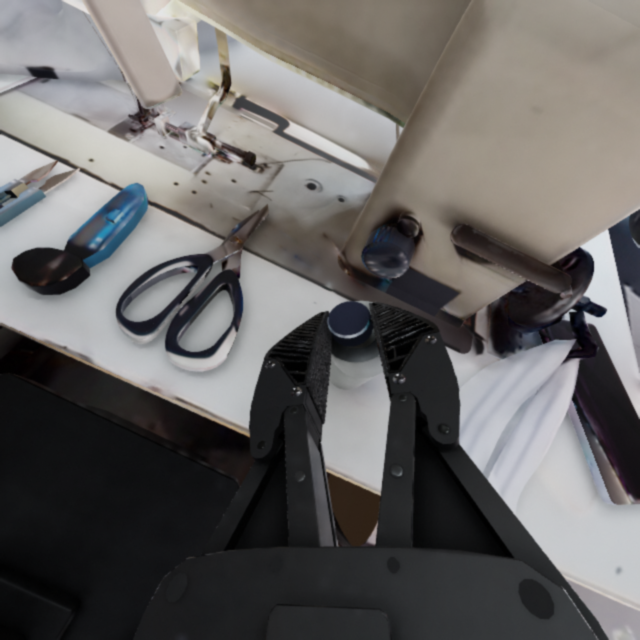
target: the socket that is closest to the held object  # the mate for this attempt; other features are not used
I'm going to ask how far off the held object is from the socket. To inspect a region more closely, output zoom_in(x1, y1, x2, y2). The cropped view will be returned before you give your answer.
zoom_in(300, 280, 400, 380)
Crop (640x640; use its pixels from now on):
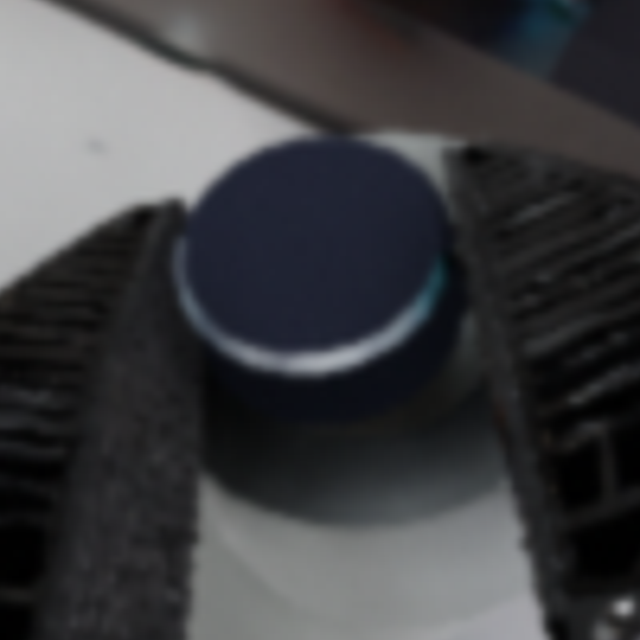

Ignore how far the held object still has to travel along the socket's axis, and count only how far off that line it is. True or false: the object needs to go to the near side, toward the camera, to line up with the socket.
False

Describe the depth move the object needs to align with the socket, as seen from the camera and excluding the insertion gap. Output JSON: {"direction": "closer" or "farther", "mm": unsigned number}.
{"direction": "farther", "mm": 2}

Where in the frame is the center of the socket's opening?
(367, 317)

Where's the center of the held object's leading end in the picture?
(332, 313)

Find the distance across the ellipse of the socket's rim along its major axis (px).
274 px

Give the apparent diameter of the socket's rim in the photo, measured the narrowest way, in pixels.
229 px

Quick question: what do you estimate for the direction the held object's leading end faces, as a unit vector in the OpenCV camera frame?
[0.25, 0.51, 0.82]

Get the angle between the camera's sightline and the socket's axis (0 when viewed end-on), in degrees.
31 deg

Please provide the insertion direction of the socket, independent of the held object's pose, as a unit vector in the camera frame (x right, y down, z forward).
[0.26, 0.53, 0.81]

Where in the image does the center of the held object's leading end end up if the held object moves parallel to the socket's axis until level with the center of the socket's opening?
(342, 344)
